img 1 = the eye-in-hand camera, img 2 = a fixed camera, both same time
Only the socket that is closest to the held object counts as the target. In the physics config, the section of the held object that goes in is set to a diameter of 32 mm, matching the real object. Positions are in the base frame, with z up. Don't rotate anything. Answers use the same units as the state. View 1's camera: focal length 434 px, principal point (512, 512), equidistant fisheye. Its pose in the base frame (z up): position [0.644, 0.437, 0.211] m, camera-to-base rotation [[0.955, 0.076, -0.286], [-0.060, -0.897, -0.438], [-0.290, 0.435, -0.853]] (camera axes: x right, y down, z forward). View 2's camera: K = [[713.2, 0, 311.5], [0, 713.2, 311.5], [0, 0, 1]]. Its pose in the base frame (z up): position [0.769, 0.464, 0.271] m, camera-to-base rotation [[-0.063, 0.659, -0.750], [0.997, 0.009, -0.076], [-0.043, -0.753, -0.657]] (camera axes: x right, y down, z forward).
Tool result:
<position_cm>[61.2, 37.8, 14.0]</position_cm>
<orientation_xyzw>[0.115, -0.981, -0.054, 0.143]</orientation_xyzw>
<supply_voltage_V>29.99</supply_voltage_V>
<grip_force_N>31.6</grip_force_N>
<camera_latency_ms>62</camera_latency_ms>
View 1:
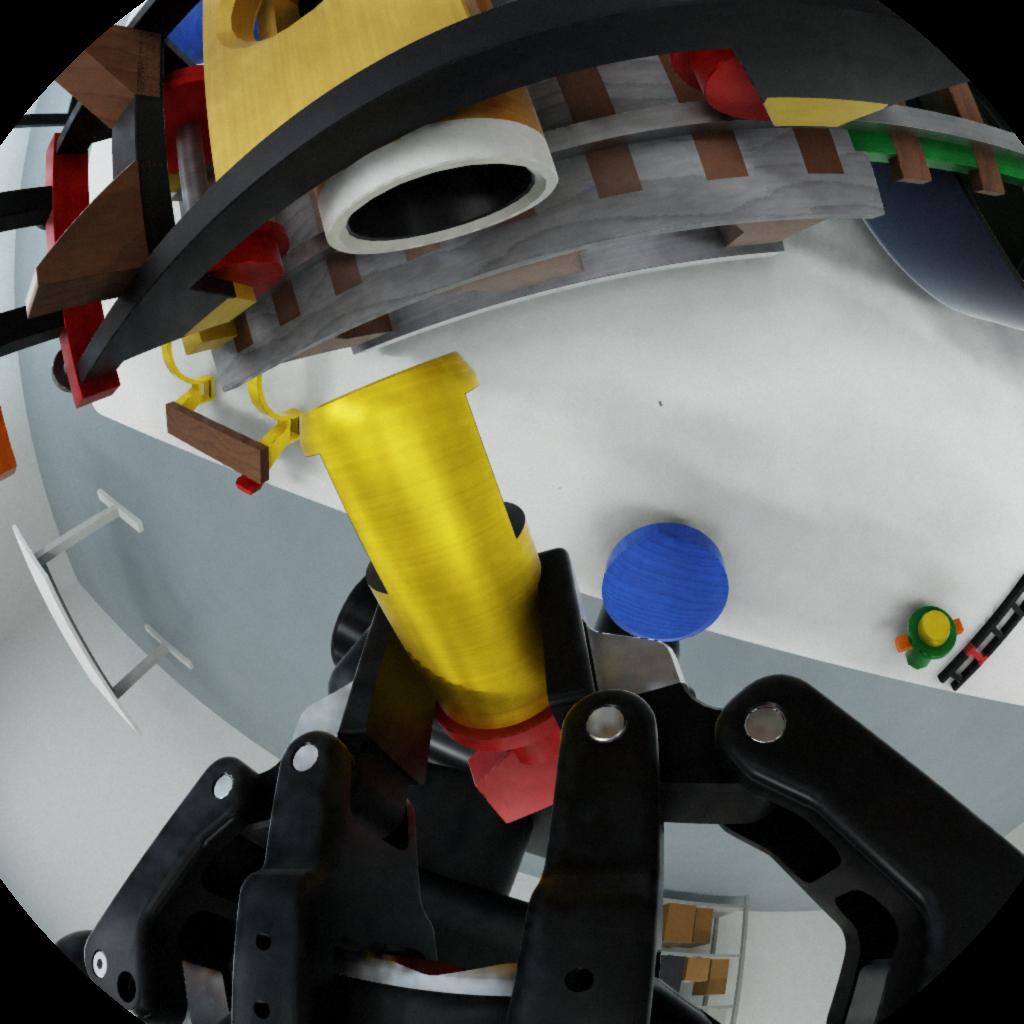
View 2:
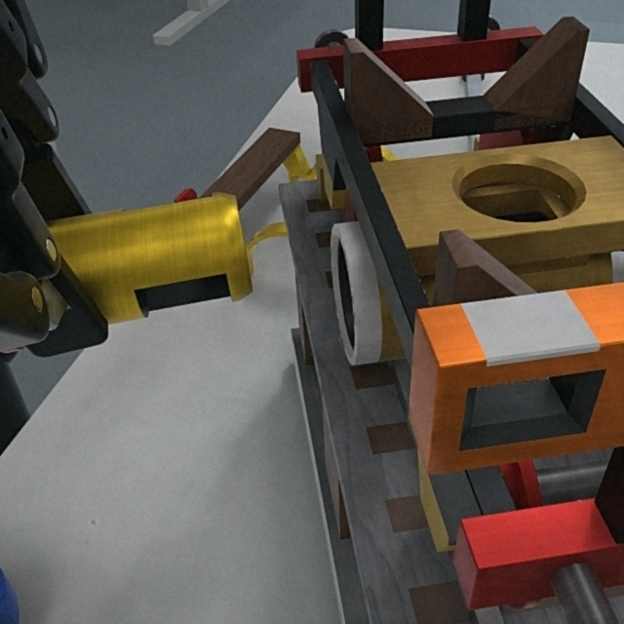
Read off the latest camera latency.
62 ms
